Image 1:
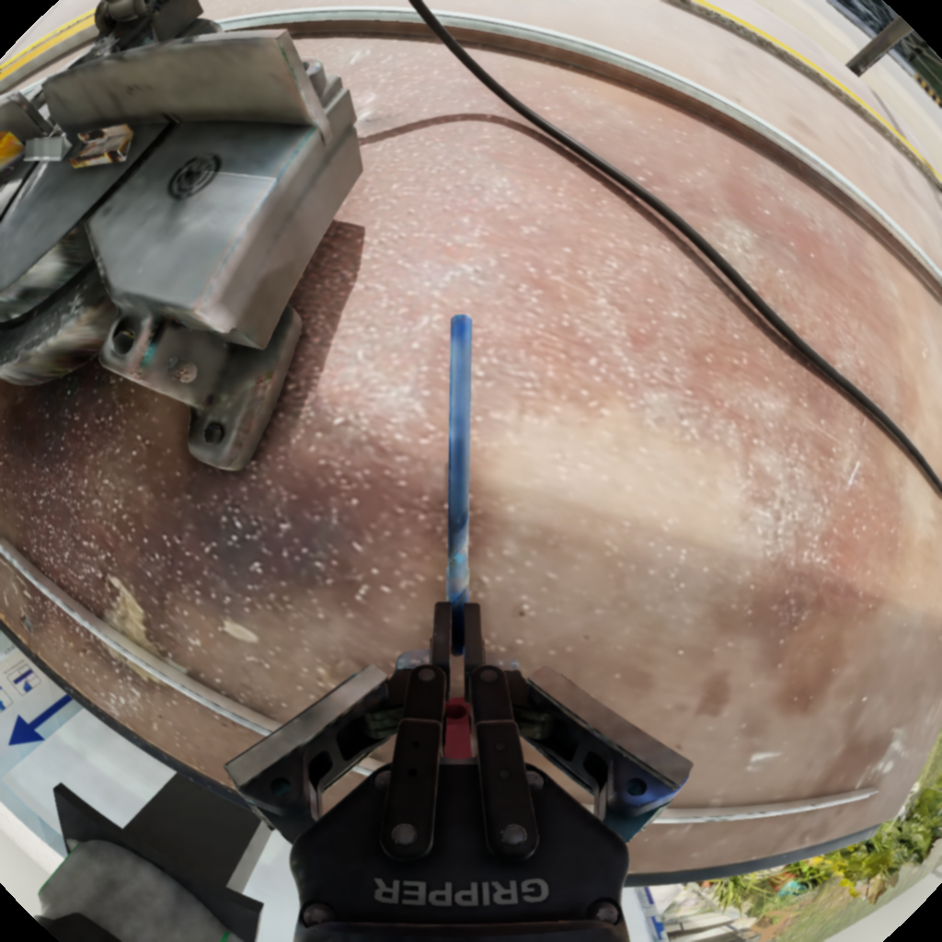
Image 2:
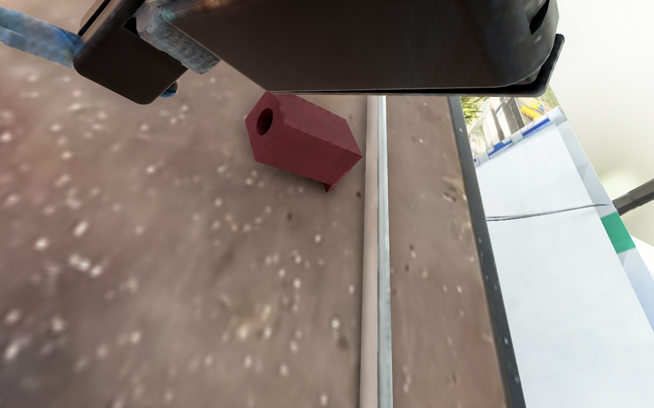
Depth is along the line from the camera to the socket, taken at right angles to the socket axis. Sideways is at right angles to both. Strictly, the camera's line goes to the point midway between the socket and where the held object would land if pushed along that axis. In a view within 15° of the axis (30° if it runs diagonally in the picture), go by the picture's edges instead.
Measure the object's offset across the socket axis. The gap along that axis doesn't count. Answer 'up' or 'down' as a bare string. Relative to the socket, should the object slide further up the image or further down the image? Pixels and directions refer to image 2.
up
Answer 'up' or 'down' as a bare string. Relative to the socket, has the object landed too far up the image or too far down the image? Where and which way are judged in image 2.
down
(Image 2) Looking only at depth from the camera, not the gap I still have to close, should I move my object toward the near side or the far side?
Toward the near side.
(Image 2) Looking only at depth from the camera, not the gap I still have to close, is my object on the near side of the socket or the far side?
It's on the far side.
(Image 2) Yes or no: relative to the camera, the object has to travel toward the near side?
Yes
